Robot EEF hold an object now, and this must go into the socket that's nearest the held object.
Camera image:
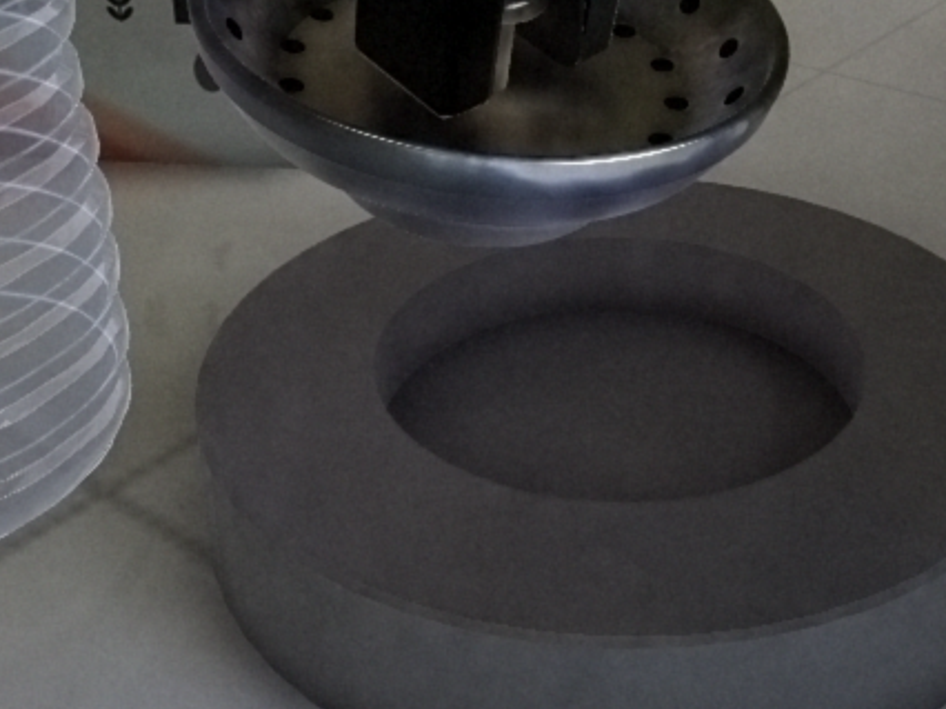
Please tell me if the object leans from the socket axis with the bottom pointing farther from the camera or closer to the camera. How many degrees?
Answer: Farther, 8°

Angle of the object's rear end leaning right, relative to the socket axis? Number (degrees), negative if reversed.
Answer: 8

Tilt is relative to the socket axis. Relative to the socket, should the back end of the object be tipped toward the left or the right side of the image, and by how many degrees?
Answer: Toward the left side, 8 degrees

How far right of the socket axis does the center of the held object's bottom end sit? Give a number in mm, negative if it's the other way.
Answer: -21

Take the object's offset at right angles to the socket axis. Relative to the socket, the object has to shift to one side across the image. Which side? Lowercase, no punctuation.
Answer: right

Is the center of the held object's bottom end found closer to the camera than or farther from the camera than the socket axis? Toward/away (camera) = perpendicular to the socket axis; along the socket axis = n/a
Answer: Closer

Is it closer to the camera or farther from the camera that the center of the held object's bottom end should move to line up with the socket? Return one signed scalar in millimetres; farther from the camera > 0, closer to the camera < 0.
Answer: 3
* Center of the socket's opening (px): [618, 350]
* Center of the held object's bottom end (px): [473, 163]
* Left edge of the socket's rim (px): [374, 353]
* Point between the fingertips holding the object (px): [478, 51]
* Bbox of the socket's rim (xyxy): [373, 237, 865, 501]
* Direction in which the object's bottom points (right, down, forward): [-0.12, 0.86, 0.49]
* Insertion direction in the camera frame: [0.02, 0.93, 0.36]
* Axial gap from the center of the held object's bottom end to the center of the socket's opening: 32 mm
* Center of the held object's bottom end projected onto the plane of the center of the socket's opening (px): [479, 363]
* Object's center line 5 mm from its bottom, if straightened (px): [472, 130]
